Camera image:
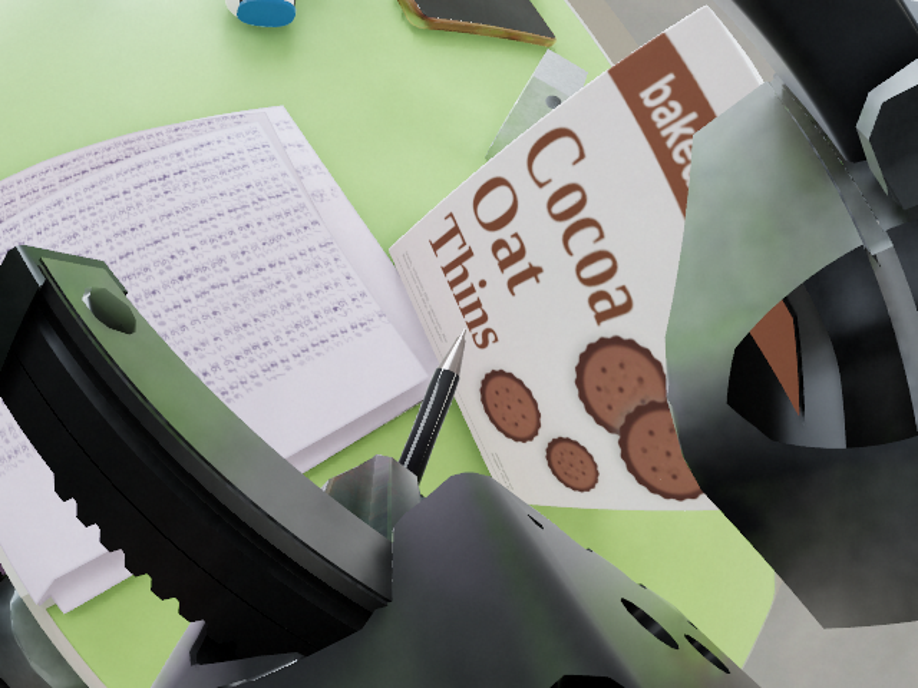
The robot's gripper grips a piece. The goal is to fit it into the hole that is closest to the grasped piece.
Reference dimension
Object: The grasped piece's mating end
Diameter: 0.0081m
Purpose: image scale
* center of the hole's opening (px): (553,102)
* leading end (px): (465,328)
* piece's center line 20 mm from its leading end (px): (443,386)
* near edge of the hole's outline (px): (556,96)
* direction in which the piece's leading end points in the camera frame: [0.34, -0.86, 0.39]
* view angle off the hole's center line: 32°
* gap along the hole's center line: 150.9 mm
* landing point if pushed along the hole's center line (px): (562,90)
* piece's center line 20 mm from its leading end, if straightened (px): (442,385)
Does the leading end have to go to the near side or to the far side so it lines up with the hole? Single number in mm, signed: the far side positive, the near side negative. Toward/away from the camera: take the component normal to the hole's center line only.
+9.4
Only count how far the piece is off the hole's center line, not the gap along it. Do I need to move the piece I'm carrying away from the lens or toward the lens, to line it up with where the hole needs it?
I need to move it away from the lens.
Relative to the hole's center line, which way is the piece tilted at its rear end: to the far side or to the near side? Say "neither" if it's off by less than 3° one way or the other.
neither
